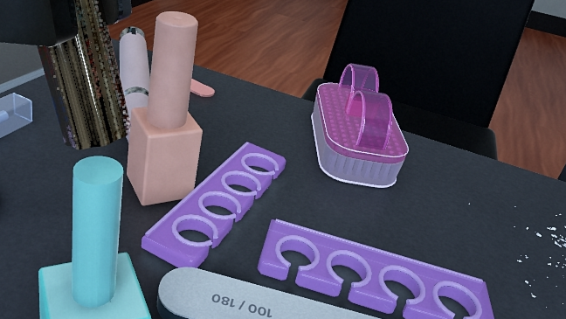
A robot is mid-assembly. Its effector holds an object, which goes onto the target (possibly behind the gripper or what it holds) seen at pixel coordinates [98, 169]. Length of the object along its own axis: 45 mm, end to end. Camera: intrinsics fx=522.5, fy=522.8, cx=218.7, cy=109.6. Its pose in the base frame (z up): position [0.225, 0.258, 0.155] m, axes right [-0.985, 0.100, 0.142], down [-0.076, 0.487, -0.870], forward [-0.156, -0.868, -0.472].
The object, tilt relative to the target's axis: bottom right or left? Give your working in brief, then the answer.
Bottom at (98, 135)
20 mm back along its center line: (77, 51)
If it were straight, that would be at (102, 55)
The difference has a component of 25.4 px left
At about 4.78 px/mm, that's 25.4 / 4.78 = 5.3 mm
Its rear end leans asin(5.3 / 20) = 15° that way, so its bottom points right
Final answer: right

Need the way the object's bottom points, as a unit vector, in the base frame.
[-0.28, 0.17, -0.94]

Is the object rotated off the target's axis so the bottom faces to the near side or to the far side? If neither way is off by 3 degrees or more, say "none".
near side

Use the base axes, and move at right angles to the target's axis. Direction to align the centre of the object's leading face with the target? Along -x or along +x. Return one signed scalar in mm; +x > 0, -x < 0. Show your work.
Move right ≈ 0.2 mm, along [-1.00, -0.08, 0.00]
Move to the far side ≈ 0.3 mm, along [0.08, -1.00, 0.00]
x: 0.2 × -1.0 + 0.3 × 0.08 = -0.2 mm
Final answer: -0.2

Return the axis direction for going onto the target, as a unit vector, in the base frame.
[0.00, 0.00, -1.00]

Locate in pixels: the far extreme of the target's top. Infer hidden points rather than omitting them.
(99, 155)

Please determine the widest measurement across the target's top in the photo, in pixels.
50 px

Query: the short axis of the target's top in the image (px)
29 px

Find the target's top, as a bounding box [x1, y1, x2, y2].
[73, 156, 123, 184]

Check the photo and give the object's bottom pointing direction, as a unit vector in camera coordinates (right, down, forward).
[0.16, 0.93, 0.34]

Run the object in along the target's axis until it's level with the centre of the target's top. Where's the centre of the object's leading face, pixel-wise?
(97, 170)

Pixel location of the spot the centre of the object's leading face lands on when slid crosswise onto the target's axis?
(99, 134)
